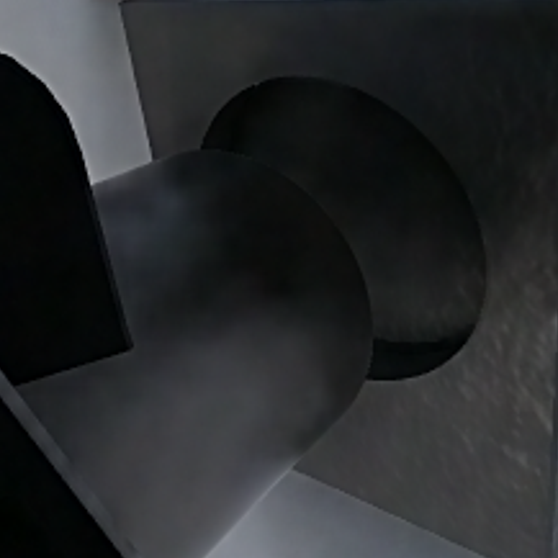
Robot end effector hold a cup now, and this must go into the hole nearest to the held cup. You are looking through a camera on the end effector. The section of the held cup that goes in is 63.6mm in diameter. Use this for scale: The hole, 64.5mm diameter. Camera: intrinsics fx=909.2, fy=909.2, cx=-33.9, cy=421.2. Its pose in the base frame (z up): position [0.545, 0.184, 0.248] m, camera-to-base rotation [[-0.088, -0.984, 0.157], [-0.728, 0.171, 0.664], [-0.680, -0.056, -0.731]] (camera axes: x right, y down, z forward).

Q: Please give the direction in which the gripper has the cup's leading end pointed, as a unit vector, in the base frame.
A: [0.46, -0.31, -0.83]

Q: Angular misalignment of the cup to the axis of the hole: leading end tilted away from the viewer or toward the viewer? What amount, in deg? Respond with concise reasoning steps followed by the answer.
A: Leading end at [230, 300]
50 mm back along its center line: [54, 414]
If it were straight, that would be at [43, 438]
The difference has a component of 19.0 px toward the viewer
At about 2.11 px/mm, that's 19.0 / 2.11 = 9.0 mm
Its back end leans asin(9.0 / 50) = 10° that way, so its leading end points away from the viewer
So: 10 degrees away

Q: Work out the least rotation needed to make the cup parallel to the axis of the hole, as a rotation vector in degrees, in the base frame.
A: [-9, -6, -3]

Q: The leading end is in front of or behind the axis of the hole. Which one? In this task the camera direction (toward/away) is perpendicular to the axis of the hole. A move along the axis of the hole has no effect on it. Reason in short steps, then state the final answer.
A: Leading end at [230, 300], hole at [322, 239]
Gap along the axis ≈ 16.2 mm
Pushed straight in, it lands at [284, 260]
Its miss has a component of 42.8 px away from the viewer
Scale that way ≈ 3.51 px/mm
Offset = 42.8 / 3.51 = 12.2 mm
So: behind

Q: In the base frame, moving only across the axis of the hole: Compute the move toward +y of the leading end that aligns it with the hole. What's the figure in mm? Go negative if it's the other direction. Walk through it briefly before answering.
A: Move toward the bottom of the picture ≈ 1.1 mm, along [-0.85, -0.34, -0.40]
Move away from the viewer ≈ -12.2 mm, along [-0.07, 0.82, -0.56]
y: 1.1 × -0.34 + -12.2 × 0.82 = -10.4 mm
So: -10.4

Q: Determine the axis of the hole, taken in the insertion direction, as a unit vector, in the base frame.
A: [0.52, -0.45, -0.72]

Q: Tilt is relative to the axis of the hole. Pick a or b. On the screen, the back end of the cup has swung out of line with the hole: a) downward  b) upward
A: b

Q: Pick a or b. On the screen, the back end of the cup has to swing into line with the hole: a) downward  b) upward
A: a
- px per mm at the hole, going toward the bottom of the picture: 5.2
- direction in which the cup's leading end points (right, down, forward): [0.75, -0.46, 0.47]
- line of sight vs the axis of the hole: 48 degrees
